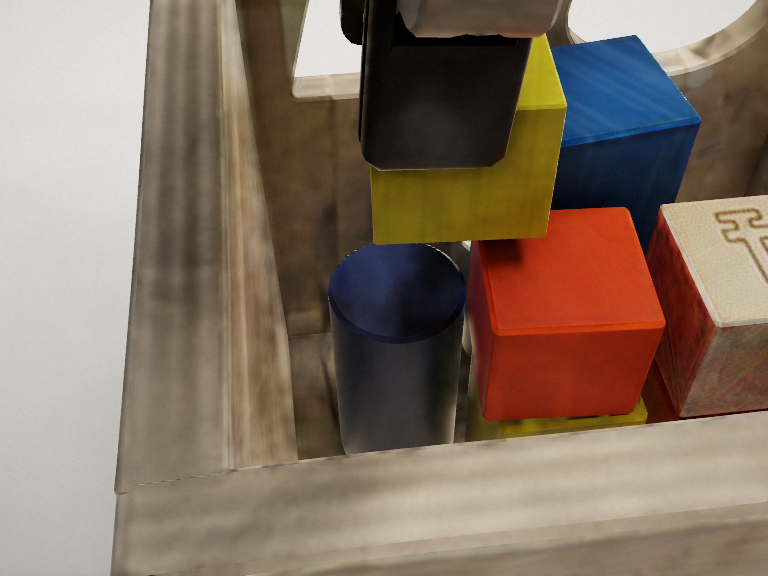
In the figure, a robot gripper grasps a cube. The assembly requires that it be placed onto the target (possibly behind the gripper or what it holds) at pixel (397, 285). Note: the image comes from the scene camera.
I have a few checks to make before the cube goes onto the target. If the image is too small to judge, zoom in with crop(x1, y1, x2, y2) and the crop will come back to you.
crop(230, 60, 620, 450)
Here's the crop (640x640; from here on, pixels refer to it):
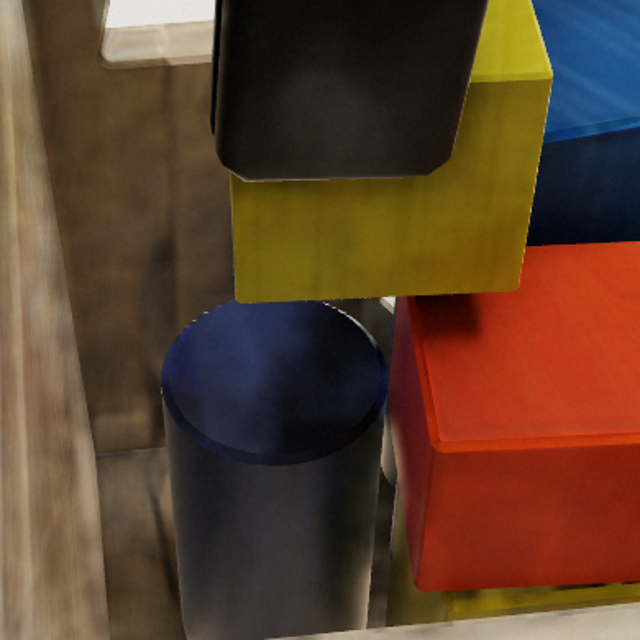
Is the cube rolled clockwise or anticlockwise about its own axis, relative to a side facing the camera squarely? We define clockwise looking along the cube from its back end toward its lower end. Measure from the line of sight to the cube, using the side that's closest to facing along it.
anticlockwise
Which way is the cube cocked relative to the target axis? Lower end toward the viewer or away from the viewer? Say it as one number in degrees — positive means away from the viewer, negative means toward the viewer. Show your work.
Lower end at (364, 207)
10 mm back along its center line: (367, 134)
If it were straight, that would be at (369, 135)
The difference has a component of 1.7 px away from the viewer
At about 6.19 px/mm, that's 1.7 / 6.19 = 0.3 mm
Its back end leans asin(0.3 / 10) = 2° that way, so its lower end points toward the viewer
Final answer: -2
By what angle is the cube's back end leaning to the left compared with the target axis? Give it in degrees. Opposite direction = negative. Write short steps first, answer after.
Lower end at (364, 207)
10 mm back along its center line: (367, 134)
If it were straight, that would be at (369, 135)
The difference has a component of 1.5 px to the left
At about 9.61 px/mm, that's 1.5 / 9.61 = 0.2 mm
Its back end leans asin(0.2 / 10) = 1° that way, so its lower end points to the right
Final answer: 1
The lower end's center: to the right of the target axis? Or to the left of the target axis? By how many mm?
10.0 mm right
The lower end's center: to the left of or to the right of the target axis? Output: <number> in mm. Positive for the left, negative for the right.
-10.0
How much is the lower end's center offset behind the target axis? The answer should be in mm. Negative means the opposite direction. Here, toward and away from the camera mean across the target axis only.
-3.2
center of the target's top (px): (274, 370)
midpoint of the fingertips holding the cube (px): (297, 56)
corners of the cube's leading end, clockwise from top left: (227, 129), (478, 118), (519, 294), (235, 307)
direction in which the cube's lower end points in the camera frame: [0.03, 0.68, 0.74]
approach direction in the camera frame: [0.01, 0.66, 0.75]
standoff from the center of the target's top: 31.3 mm
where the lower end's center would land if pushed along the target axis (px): (353, 392)
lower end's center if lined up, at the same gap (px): (274, 185)
